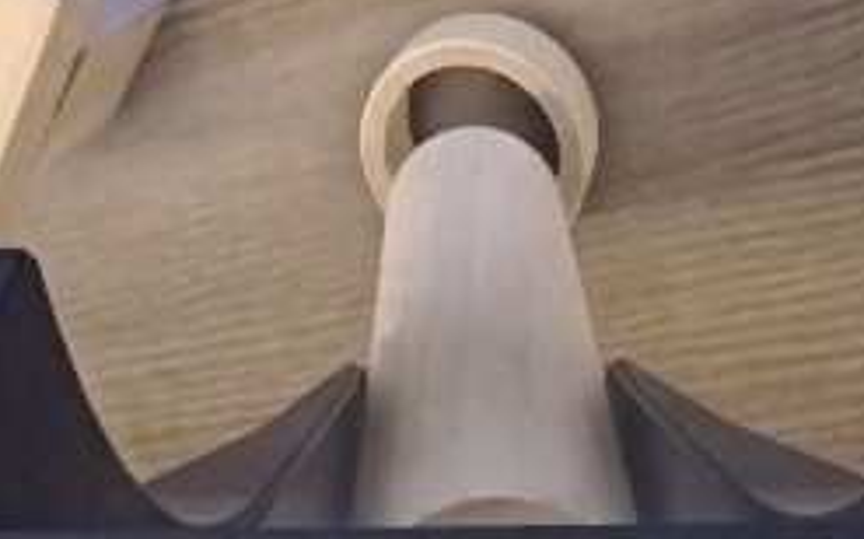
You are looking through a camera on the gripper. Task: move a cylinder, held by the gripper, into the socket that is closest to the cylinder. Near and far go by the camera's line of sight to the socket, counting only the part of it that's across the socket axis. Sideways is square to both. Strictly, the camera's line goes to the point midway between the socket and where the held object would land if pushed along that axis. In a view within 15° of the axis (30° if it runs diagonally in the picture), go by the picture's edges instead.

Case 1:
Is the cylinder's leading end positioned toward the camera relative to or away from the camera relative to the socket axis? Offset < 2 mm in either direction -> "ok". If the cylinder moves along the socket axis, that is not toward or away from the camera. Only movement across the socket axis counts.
Away
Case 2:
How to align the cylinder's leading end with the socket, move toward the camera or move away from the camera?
Toward
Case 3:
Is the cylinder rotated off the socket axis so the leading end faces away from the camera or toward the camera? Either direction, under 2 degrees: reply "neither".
Away
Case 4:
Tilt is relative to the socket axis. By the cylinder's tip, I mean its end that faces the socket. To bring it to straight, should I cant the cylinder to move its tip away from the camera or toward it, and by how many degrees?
Tip toward the camera, 11°
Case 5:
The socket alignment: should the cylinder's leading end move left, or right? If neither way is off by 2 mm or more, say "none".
Left
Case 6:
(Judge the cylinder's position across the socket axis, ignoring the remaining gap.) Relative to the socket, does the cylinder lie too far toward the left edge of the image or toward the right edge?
It lies too far toward the right edge.
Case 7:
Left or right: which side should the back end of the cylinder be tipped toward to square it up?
Left
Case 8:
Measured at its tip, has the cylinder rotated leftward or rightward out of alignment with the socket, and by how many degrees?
Leftward, 12°
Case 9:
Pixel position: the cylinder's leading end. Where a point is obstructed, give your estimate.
[474, 214]
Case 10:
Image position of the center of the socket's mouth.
[469, 155]
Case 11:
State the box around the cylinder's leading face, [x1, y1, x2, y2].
[387, 126, 562, 302]
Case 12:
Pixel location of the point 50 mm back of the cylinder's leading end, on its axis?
[484, 389]
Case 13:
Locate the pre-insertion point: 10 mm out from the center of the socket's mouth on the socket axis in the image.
[455, 182]
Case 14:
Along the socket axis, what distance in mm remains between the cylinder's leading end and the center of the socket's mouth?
9.4 mm
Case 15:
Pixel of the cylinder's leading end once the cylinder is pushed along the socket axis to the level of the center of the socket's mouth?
[487, 187]
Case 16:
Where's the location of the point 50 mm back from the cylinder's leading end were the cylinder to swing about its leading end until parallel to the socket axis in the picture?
[383, 411]
